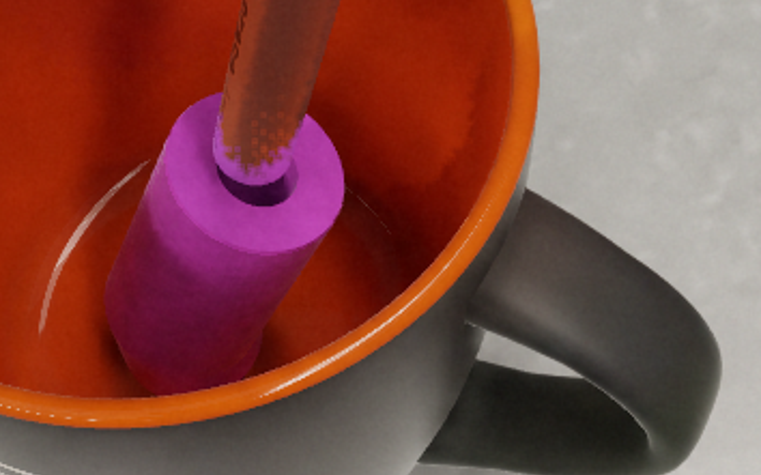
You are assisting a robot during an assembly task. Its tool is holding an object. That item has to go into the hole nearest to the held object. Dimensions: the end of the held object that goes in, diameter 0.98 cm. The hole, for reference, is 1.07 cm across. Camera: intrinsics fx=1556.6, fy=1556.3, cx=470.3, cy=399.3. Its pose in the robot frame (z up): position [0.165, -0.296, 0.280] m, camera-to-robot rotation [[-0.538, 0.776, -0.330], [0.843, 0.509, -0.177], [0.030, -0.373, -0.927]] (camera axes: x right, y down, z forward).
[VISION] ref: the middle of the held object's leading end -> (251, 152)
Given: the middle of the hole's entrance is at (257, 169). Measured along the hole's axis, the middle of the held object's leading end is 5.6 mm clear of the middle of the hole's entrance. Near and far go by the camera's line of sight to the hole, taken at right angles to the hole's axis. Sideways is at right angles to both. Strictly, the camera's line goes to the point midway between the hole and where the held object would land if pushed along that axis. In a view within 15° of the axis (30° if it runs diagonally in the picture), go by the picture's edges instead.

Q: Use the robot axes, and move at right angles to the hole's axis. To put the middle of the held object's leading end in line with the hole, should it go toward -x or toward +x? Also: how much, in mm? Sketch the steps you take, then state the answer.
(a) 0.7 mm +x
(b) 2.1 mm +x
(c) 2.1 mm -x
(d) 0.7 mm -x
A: Move to the right ≈ 1.6 mm, along [-0.17, 0.93, -0.32]
Move away from the viewer ≈ 1.9 mm, along [-0.96, -0.22, -0.14]
x: 1.6 × -0.17 + 1.9 × -0.96 = -2.1 mm
So: c
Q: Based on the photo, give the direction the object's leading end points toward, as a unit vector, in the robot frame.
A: [0.09, -0.20, -0.98]
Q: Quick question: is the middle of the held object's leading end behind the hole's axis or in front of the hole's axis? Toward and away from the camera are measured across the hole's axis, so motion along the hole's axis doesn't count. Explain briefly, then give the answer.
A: Leading end at (251, 152), hole at (257, 169)
Gap along the axis ≈ 5.6 mm
Pushed straight in, it lands at (240, 174)
Its miss has a component of 12.7 px toward the viewer
Scale that way ≈ 6.61 px/mm
Offset = 12.7 / 6.61 = 1.9 mm
So: in front
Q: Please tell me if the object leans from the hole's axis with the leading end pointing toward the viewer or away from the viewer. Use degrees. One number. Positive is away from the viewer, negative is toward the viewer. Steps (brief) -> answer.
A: If it were straight, the object would be seen about 34° from end-on
It's seen about 29° from end-on
Its rear end leans 34 - 29 = 5° toward the viewer, so its leading end points away from the viewer
So: 5
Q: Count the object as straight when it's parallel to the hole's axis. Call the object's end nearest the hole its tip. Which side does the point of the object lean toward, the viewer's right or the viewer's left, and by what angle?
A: The viewer's right, 6°
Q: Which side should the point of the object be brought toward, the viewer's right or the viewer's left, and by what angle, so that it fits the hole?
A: The viewer's left, 6°
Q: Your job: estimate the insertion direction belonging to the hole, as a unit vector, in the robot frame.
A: [0.20, -0.29, -0.94]
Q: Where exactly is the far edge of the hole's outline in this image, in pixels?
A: (273, 138)
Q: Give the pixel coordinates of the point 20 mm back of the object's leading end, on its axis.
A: (273, 67)
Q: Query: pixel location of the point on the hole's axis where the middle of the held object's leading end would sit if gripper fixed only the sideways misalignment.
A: (269, 147)
